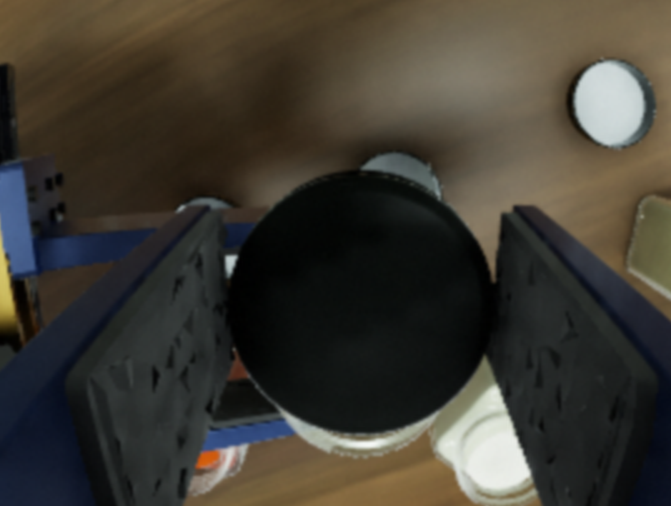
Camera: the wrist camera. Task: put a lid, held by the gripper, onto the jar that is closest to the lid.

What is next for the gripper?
Swing the lid's tail end 5 deg away from the camera, pivoting on its leading end. Shift the lid 2.37 cm away from the camera. Then guide it straight on.
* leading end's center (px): (361,295)
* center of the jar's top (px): (359,384)
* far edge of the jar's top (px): (355,459)
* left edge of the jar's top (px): (271,380)
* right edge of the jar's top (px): (446,389)
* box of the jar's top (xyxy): [273, 301, 446, 458]
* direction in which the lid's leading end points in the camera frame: [-0.03, -0.30, 0.95]
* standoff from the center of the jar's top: 1.60 cm
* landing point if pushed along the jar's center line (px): (363,271)
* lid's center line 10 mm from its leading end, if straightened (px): (360,314)
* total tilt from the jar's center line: 5 deg
